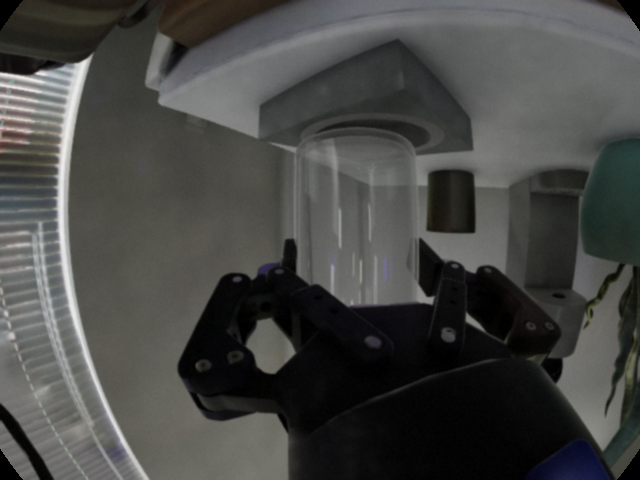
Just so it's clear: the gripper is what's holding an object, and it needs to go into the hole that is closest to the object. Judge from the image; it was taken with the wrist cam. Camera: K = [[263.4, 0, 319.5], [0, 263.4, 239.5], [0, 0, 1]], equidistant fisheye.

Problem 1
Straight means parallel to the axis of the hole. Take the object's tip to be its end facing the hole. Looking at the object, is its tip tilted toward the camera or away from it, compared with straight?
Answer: away

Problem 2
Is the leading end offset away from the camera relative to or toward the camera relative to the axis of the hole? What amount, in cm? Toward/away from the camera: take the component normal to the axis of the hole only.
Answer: Can't tell exactly from this view: probably between 1.00 cm toward and 0.10 cm away. A closer look or another angle would help.
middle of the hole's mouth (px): (372, 139)
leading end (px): (354, 146)
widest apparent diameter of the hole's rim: 117 px
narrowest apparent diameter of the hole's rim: 33 px
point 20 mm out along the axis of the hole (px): (373, 169)
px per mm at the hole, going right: 1.5
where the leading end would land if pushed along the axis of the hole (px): (354, 136)
